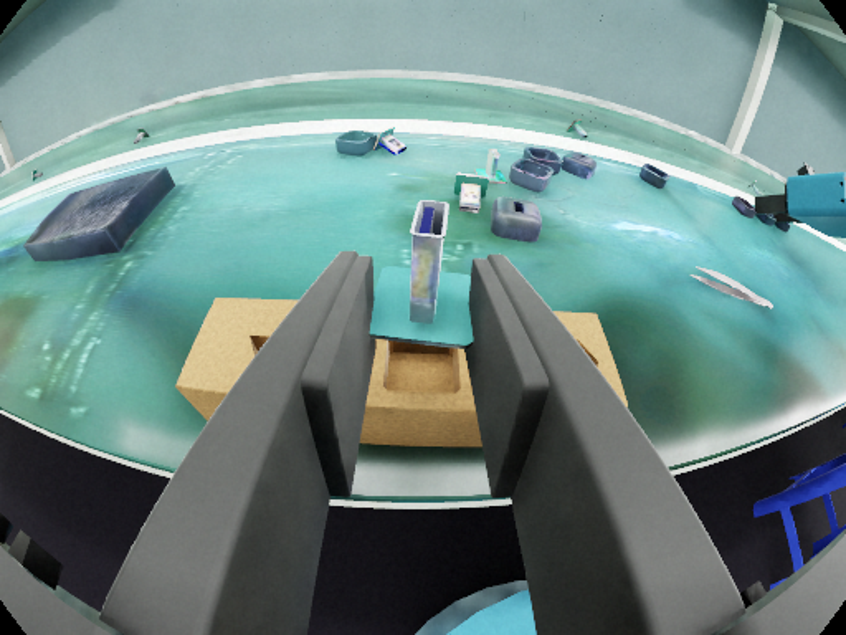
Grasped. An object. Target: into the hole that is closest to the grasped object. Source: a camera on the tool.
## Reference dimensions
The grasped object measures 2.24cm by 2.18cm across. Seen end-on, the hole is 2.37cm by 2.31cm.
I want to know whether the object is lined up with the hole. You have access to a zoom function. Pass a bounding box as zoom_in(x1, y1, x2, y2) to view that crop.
zoom_in(240, 160, 610, 530)
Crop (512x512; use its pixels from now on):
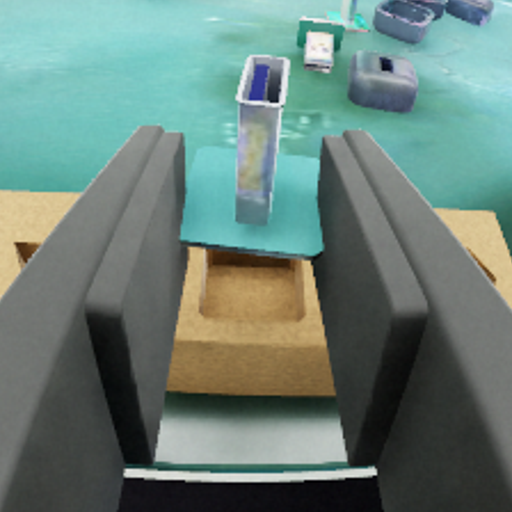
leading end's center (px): (253, 206)
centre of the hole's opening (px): (252, 274)
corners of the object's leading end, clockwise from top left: (199, 156), (321, 170), (320, 268), (170, 250)
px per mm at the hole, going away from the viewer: 3.6
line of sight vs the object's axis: 47 degrees
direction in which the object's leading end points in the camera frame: [-0.05, 0.71, 0.70]
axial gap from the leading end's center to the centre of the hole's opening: 34.1 mm
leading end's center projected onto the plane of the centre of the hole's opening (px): (245, 313)

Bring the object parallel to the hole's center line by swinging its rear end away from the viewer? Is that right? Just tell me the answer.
no

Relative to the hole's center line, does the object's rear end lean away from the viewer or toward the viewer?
away

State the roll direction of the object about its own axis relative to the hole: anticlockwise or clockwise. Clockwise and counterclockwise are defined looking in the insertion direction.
clockwise

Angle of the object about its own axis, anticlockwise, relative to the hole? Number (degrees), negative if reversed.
-6

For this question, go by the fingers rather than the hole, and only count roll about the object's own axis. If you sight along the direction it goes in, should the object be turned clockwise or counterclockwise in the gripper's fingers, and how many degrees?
Counterclockwise, 6 degrees

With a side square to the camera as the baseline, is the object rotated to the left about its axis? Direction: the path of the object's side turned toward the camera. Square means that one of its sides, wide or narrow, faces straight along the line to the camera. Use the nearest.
yes

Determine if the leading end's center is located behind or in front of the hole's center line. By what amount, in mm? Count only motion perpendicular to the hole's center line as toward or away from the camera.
10.3 mm in front

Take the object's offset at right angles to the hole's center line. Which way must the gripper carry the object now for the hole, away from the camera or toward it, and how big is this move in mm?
Away from the camera, 10.3 mm.

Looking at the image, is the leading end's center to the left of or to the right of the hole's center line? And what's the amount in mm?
1.0 mm left

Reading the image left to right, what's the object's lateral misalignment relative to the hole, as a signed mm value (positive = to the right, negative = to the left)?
-1.0 mm
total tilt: 4 degrees
